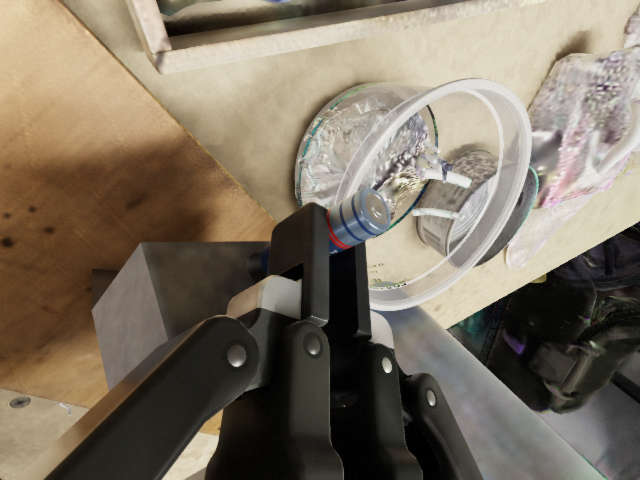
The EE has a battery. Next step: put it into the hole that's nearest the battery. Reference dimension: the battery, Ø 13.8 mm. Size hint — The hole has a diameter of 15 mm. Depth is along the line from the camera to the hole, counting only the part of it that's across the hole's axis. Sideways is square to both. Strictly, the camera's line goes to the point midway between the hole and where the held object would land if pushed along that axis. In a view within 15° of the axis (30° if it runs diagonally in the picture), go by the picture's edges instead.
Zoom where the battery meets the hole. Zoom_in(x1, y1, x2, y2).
zoom_in(180, 150, 360, 330)
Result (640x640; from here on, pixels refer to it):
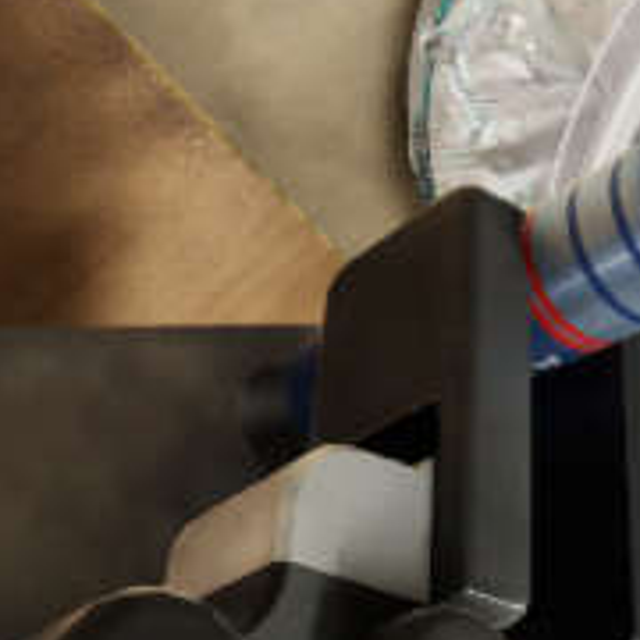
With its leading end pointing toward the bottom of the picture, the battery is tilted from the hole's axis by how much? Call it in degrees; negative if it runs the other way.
-8
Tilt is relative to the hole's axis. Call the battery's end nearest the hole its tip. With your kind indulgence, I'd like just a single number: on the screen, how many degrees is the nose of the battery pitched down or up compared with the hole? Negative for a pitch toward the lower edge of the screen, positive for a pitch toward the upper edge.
+8°
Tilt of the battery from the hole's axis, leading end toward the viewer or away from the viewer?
Away
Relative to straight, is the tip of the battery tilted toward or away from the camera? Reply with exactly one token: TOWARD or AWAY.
AWAY
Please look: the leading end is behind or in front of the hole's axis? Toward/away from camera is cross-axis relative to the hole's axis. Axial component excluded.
Behind
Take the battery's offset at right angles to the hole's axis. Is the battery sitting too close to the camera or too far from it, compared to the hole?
Too far
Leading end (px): x=336, y=399
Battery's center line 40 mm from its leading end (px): x=614, y=252
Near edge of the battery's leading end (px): x=296, y=431
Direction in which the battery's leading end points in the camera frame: [-0.67, 0.35, 0.65]
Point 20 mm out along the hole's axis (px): x=420, y=325
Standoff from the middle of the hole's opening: 2 mm
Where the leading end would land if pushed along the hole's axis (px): x=323, y=410
